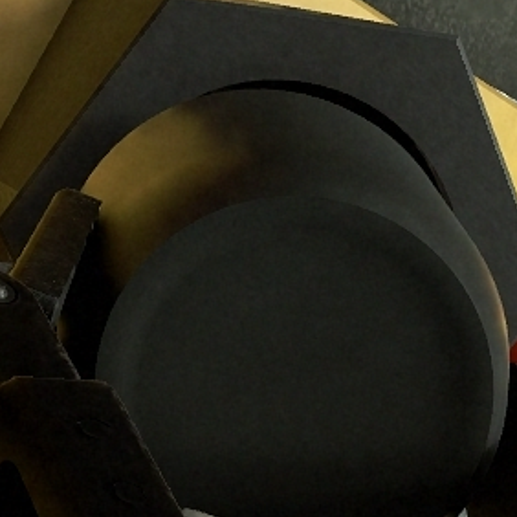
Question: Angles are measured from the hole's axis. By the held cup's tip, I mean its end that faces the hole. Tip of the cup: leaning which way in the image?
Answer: Left

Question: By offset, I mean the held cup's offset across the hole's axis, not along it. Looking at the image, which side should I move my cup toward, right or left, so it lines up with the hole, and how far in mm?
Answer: Right, 3.9 mm

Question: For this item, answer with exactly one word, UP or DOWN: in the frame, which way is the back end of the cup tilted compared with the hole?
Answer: UP

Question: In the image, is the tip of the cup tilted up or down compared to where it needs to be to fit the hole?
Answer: down

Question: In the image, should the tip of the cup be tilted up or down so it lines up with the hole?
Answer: up
